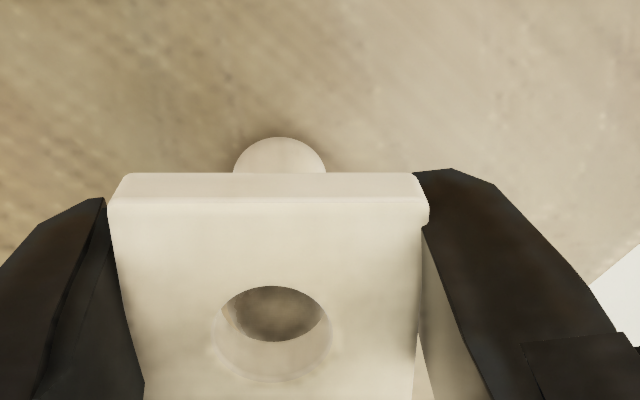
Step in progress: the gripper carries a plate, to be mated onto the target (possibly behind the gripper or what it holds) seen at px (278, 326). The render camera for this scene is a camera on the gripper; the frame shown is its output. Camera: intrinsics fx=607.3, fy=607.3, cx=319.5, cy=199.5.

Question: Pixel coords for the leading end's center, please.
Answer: [276, 296]

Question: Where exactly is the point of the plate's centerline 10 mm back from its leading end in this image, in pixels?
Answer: [274, 336]

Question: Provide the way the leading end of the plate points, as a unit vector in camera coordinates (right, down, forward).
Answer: [-0.05, -0.45, 0.89]

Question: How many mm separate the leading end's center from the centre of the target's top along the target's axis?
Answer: 4.1 mm

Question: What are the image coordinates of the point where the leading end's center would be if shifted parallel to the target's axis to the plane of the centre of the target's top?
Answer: [276, 282]

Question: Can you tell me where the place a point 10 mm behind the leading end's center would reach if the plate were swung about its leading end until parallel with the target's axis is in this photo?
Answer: [275, 336]

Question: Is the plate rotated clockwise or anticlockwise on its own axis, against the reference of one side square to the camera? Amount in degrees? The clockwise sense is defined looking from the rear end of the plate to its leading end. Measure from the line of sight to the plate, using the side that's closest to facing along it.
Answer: 3.2° anticlockwise

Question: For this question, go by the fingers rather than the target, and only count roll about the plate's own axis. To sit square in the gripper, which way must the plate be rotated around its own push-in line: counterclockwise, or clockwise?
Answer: It must be rotated counterclockwise, by 5.9 degrees.

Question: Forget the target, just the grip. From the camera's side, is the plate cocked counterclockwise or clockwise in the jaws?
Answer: clockwise

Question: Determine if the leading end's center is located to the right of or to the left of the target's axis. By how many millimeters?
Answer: 0.5 mm left

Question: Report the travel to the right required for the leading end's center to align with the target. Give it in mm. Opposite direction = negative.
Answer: 0.5

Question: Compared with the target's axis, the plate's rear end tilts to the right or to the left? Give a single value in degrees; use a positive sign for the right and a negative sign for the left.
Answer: -0.6

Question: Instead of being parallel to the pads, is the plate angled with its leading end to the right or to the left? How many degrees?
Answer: 0.1° right

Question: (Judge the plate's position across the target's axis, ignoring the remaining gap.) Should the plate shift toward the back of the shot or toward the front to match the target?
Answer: Toward the back

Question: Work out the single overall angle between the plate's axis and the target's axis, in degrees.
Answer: 0.6
